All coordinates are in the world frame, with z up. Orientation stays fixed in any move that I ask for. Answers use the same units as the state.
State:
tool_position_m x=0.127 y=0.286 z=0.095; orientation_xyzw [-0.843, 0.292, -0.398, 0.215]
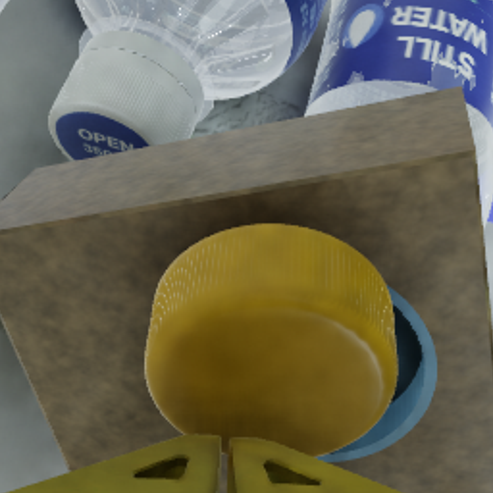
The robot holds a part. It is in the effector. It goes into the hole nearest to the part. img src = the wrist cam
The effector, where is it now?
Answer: x=0.127 y=0.286 z=0.095
